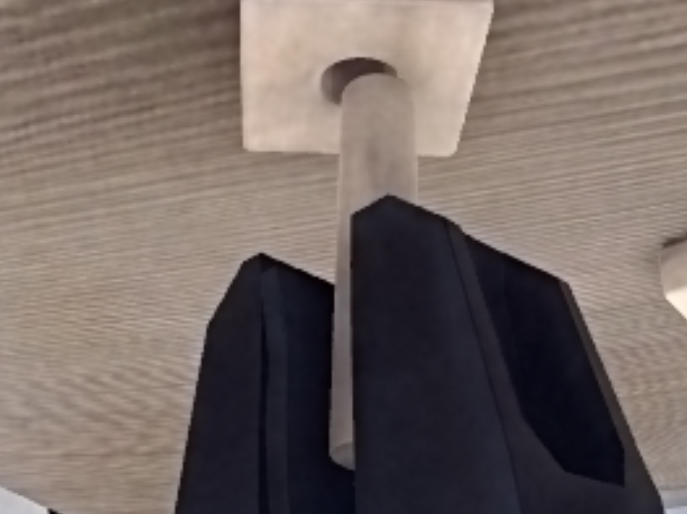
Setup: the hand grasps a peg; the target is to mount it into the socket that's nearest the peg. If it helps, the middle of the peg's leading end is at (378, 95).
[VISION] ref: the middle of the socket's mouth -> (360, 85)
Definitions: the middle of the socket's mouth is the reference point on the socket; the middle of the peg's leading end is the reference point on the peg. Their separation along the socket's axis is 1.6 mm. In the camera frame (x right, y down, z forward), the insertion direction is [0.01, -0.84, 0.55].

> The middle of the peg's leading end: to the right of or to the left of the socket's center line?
right
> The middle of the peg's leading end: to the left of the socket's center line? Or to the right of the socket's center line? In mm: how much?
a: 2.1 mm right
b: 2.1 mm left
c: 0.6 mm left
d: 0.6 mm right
a
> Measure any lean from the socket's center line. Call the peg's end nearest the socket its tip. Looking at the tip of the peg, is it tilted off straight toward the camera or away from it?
Away
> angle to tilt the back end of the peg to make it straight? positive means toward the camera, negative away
-4.4°
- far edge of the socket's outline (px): (361, 109)
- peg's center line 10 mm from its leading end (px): (377, 159)
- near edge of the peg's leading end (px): (378, 69)
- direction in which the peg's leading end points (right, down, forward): [0.03, -0.79, 0.61]
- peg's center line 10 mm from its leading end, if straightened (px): (379, 163)
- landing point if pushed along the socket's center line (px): (378, 85)
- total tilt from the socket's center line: 4.5°
